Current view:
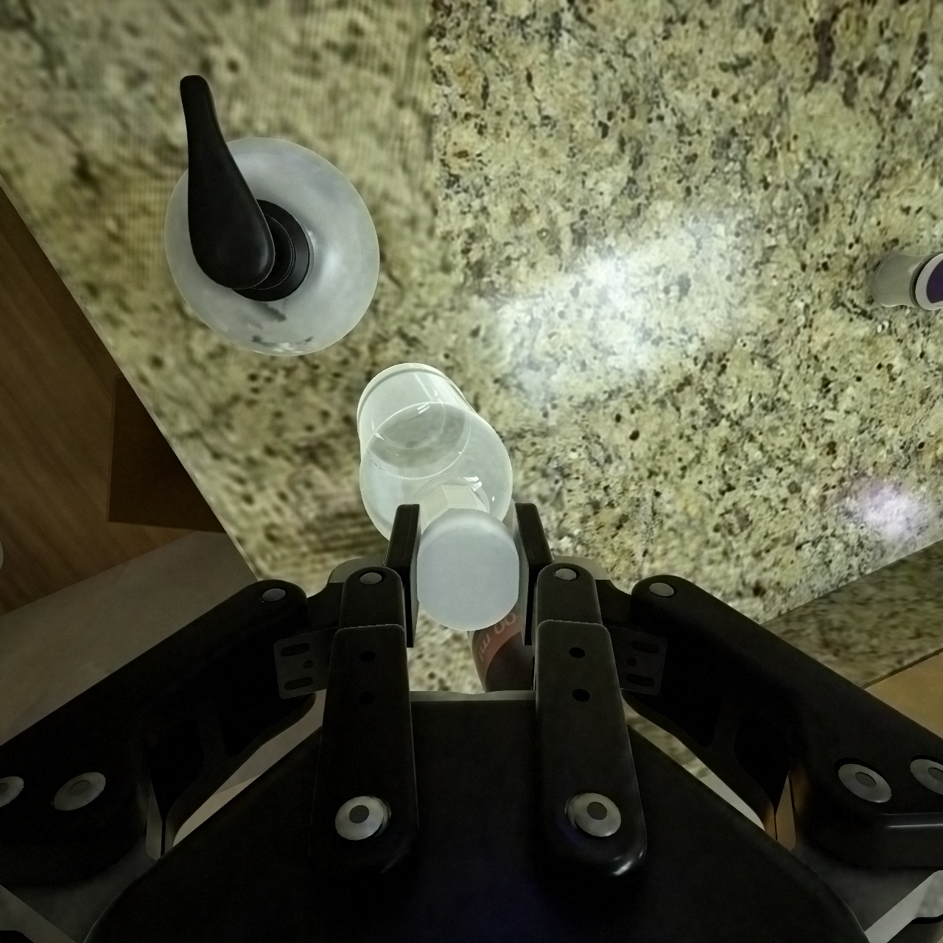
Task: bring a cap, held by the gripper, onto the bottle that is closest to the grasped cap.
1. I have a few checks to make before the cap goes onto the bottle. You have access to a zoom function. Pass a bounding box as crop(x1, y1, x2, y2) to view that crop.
crop(350, 470, 550, 670)
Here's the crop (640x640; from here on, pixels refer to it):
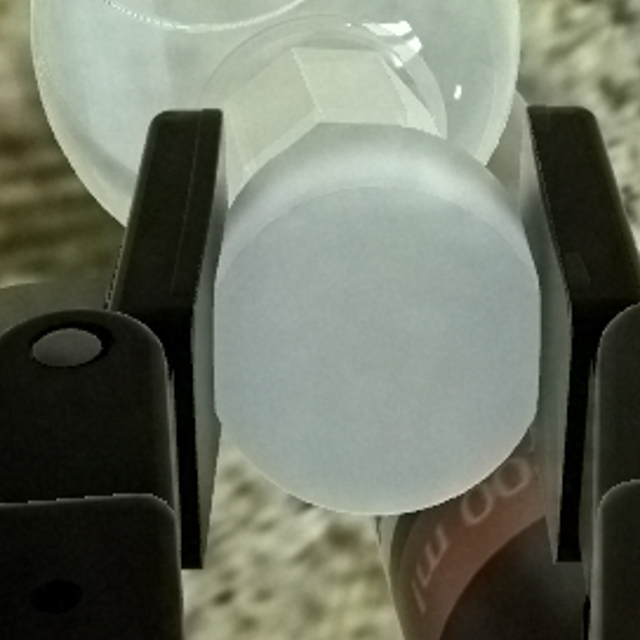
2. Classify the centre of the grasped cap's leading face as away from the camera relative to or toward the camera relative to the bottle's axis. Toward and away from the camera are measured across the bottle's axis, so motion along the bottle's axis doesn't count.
Toward
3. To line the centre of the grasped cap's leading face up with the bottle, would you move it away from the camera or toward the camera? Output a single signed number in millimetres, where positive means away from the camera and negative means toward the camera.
2
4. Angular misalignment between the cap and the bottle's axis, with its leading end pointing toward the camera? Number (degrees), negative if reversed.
-13.1
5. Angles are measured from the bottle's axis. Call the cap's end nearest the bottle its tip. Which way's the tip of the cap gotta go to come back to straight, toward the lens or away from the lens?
Toward
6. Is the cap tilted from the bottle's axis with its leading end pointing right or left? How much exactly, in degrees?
5.8° right
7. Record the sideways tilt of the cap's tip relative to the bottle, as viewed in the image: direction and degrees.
Right, 5.8°
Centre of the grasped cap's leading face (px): (373, 279)
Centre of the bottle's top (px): (349, 213)
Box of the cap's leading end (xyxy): [211, 122, 533, 432]
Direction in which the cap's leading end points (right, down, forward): [-0.03, -0.18, 0.98]
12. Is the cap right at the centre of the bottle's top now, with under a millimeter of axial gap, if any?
No
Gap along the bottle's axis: 17 mm
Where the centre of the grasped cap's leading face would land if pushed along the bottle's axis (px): (340, 197)
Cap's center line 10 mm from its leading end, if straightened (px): (395, 337)
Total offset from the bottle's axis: 2 mm
